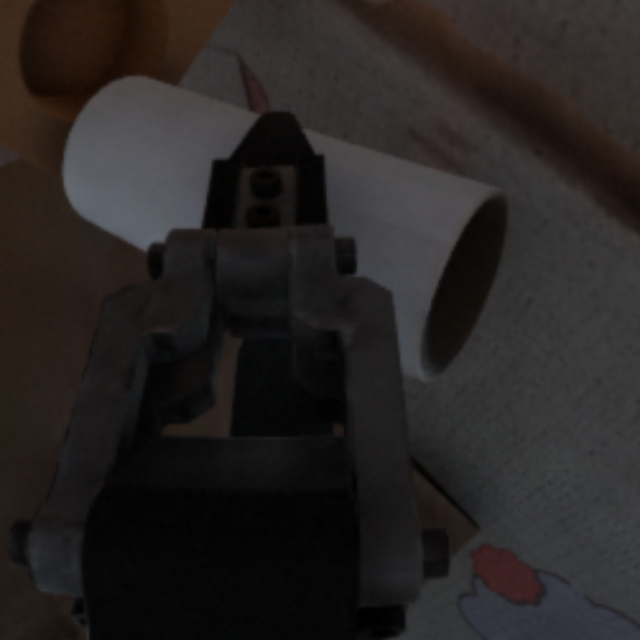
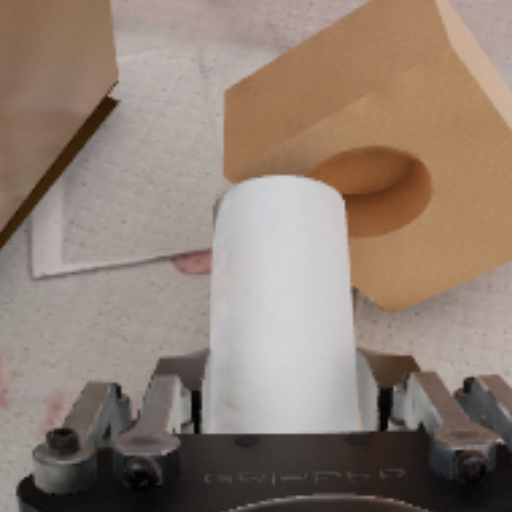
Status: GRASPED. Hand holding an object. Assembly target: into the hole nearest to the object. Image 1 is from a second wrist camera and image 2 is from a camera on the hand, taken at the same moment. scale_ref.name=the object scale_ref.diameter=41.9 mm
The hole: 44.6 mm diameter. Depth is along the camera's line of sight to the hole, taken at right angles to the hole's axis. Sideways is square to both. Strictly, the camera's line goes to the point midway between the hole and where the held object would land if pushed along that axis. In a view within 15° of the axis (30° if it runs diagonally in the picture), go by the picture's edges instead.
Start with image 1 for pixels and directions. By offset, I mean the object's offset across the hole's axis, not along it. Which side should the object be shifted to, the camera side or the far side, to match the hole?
The camera side, 21.3 mm.
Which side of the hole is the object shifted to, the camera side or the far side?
The far side, 21.3 mm.
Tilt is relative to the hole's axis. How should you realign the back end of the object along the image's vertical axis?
Tilt it down
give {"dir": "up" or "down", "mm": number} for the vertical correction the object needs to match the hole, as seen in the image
{"dir": "up", "mm": 20.0}
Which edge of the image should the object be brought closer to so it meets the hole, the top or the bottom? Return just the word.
top
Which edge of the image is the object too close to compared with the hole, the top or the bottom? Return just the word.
bottom
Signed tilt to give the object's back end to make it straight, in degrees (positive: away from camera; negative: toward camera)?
-8°
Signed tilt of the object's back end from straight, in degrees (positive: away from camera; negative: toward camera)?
+8°
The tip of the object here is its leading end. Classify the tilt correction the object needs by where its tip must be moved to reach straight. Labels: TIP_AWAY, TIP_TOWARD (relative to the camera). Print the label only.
TIP_AWAY
